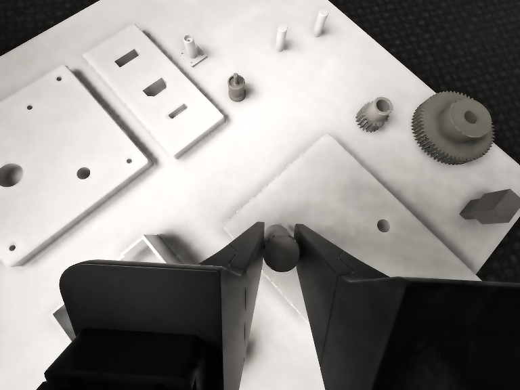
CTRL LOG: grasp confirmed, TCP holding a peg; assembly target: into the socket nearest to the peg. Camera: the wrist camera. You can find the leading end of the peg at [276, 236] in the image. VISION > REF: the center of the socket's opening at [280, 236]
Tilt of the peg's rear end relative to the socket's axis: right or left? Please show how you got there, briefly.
Leading end at [276, 236]
30 mm back along its center line: [278, 244]
If it were straight, that would be at [283, 236]
The difference has a component of 4.6 px left
At about 1.92 px/mm, that's 4.6 / 1.92 = 2.4 mm
Its rear end leans asin(2.4 / 30) = 5° that way, so its leading end points right
=> Left
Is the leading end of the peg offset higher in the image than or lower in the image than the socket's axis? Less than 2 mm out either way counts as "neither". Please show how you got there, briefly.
Leading end at [276, 236], socket at [280, 236]
Gap along the axis ≈ 2.9 mm
Pushed straight in, it lands at [275, 236]
Its miss has a component of 0.3 px down in the image
Scale that way ≈ 1.51 px/mm
Offset = 0.3 / 1.51 = 0.2 mm
=> neither
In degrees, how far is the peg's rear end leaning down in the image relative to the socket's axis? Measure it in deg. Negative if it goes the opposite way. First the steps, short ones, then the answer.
Leading end at [276, 236]
30 mm back along its center line: [278, 244]
If it were straight, that would be at [283, 236]
The difference has a component of 8.8 px down in the image
At about 1.98 px/mm, that's 8.8 / 1.98 = 4.4 mm
Its rear end leans asin(4.4 / 30) = 8° that way, so its leading end points up in the image
=> 8
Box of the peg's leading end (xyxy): [263, 224, 288, 248]
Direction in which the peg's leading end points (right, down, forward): [0.03, 0.06, 1.00]
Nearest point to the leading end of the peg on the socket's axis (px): [281, 236]
